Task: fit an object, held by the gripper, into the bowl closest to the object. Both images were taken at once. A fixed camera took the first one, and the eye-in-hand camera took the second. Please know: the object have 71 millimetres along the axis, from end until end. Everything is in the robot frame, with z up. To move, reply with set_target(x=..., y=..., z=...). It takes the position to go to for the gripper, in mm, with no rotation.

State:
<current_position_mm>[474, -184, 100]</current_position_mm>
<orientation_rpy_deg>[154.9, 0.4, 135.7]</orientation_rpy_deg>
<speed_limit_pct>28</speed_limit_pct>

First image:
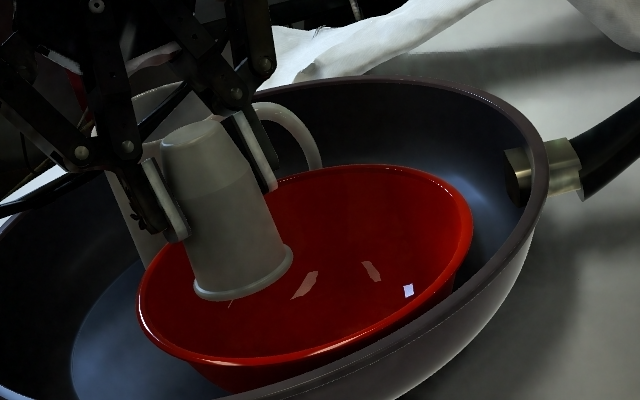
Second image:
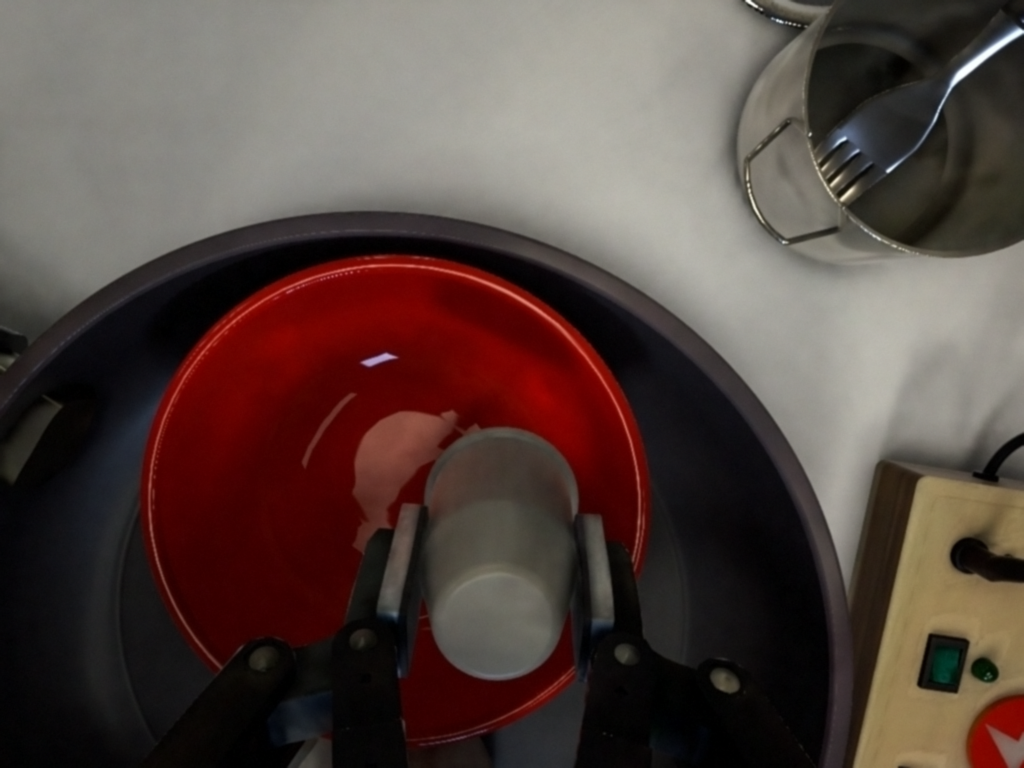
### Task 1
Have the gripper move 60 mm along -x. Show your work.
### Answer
Now at [474, -184, 100]
Move by [-60, 0, 0]
x: 474 - 60 = 414
y: -184 + 0 = -184
z: 100 + 0 = 100
Answer: set_target(x=414, y=-184, z=100)
